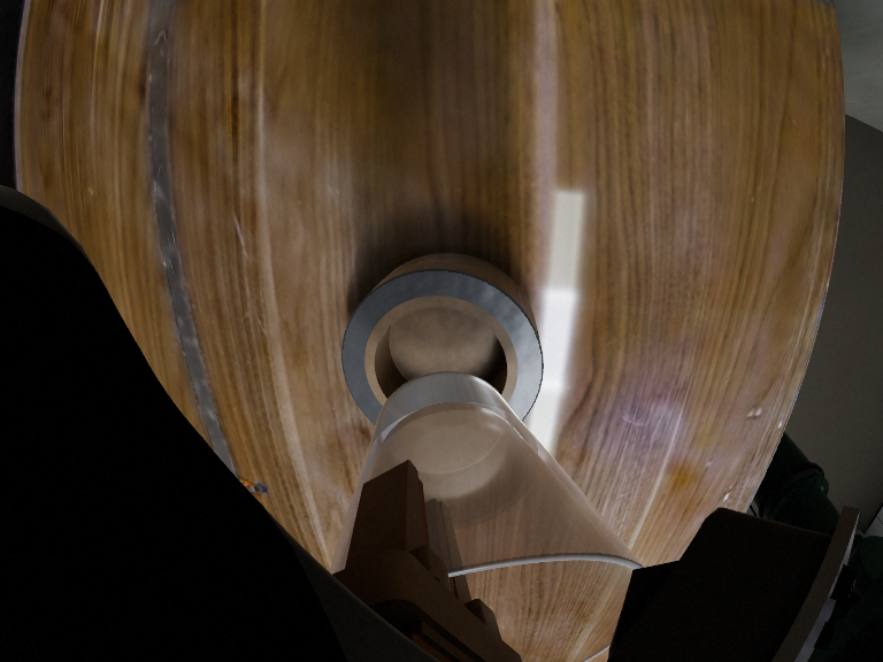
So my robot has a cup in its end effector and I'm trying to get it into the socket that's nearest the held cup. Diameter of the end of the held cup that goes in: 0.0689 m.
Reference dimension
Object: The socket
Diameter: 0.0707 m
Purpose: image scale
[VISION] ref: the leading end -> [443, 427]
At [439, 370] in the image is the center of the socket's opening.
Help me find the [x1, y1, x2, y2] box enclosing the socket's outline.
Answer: [374, 306, 507, 426]
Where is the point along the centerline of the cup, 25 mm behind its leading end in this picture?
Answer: [450, 463]
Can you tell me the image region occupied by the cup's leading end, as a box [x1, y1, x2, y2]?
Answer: [376, 369, 507, 474]
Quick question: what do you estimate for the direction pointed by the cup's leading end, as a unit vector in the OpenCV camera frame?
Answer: [-0.11, -0.40, 0.91]
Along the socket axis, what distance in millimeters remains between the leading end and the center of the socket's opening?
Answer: 40.0 mm
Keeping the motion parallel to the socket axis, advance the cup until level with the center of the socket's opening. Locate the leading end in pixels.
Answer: [452, 384]
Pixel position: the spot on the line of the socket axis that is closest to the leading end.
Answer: [427, 411]
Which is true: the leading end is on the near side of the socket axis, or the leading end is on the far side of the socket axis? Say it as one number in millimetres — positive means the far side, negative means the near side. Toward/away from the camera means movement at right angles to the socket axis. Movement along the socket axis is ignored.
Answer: 6.1
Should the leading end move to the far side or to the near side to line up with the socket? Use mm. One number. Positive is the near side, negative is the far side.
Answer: 6.1
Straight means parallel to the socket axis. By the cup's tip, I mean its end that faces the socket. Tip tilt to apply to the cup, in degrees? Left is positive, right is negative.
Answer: -13.9°
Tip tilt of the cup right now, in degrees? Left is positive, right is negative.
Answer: +13.9°
